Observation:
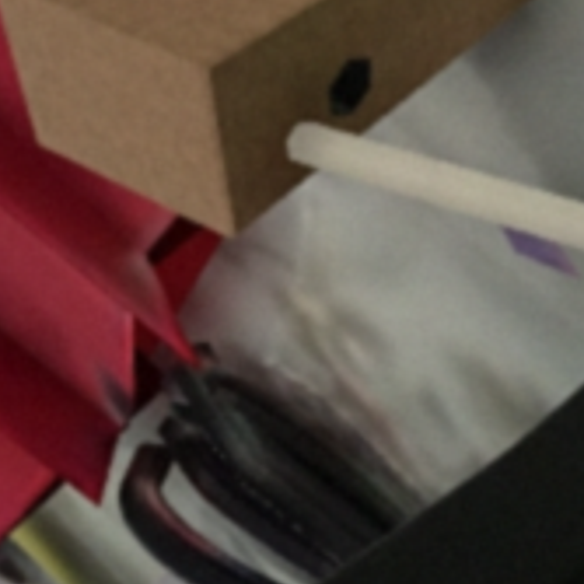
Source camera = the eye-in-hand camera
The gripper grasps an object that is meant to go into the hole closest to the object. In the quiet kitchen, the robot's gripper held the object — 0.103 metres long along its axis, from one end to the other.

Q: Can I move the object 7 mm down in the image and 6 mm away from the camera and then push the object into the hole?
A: Not yet. That move goes the wrong way. Tilt the object's back end 6 deg down in the image and 2 deg toward the camera, pivoting on its leading end. Move the object 7 mm up in the image and 6 mm away from the camera. Then slide it straight in.
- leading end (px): (297, 139)
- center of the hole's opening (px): (351, 86)
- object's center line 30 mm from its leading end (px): (576, 224)
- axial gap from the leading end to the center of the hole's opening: 1 mm
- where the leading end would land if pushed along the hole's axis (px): (292, 137)
